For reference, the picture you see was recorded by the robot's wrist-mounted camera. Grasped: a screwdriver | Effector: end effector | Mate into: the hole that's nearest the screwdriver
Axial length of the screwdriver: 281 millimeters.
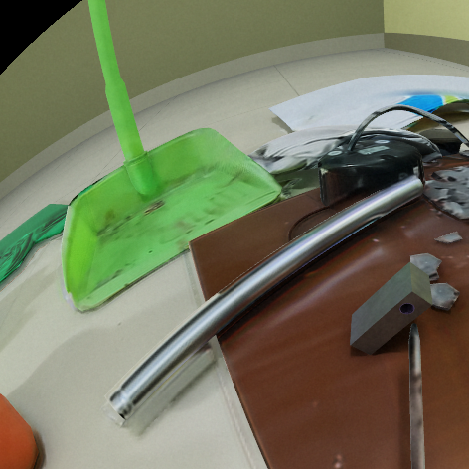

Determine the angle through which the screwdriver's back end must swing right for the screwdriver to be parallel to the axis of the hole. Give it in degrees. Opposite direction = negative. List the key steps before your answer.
Leading end at x=414, y=325
50 mm back along its center line: x=418, y=400
If it were straight, that would be at x=420, y=397
The difference has a component of 1.6 px left
At about 2.09 px/mm, that's 1.6 / 2.09 = 0.8 mm
Its back end leans asin(0.8 / 50) = 1° that way, so its leading end points right
Final answer: 1

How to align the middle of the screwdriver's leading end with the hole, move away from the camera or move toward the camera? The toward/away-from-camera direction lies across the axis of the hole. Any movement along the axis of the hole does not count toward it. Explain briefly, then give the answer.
Leading end at x=414, y=325, hole at x=407, y=308
Gap along the axis ≈ 17.5 mm
Pushed straight in, it lands at x=412, y=304
Its miss has a component of 3.7 px toward the camera
Scale that way ≈ 1.26 px/mm
Offset = 3.7 / 1.26 = 2.9 mm
Final answer: Away

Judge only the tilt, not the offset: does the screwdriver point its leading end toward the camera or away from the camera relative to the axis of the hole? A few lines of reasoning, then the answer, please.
Leading end at x=414, y=325
50 mm back along its center line: x=418, y=400
If it were straight, that would be at x=420, y=397
The difference has a component of 2.0 px away from the camera
At about 1.19 px/mm, that's 2.0 / 1.19 = 1.7 mm
Its back end leans asin(1.7 / 50) = 2° that way, so its leading end points toward the camera
Final answer: Toward

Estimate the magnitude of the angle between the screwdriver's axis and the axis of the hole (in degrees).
2
